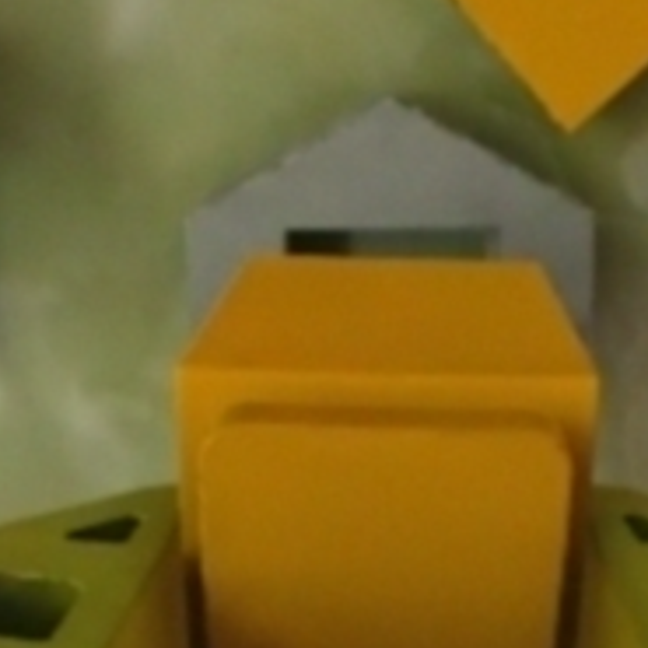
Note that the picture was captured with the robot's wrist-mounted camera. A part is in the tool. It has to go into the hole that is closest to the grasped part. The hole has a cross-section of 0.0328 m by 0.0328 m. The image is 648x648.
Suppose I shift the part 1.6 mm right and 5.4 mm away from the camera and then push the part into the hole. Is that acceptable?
No. Tilt the part's rear end 3° right, pivoting on its leading end. Then make that move, and guide it straight in.
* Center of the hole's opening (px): x=393, y=333
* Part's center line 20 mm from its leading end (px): x=387, y=468
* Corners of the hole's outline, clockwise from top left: x=282, y=228, x=501, y=225, x=499, y=429, x=288, y=434
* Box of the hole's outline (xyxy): [282, 225, 501, 434]
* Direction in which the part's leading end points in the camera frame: [0.00, -0.05, 1.00]
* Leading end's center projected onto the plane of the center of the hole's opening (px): x=377, y=300
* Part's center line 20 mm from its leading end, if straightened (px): x=399, y=465
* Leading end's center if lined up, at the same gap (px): x=411, y=437
